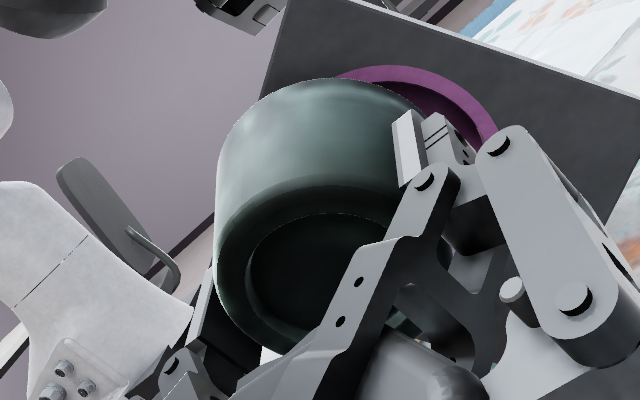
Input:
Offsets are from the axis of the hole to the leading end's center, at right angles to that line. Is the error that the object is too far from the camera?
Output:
No
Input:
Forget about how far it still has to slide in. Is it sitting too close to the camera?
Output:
Yes
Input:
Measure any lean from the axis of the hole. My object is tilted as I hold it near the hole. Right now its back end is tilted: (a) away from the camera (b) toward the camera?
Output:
a
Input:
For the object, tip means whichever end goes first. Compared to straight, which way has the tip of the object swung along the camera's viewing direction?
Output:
Toward the camera
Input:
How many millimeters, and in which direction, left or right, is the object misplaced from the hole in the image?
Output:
18.2 mm, left
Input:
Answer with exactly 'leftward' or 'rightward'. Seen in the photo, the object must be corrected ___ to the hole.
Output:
rightward
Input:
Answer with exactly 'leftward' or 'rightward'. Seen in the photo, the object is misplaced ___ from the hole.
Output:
leftward
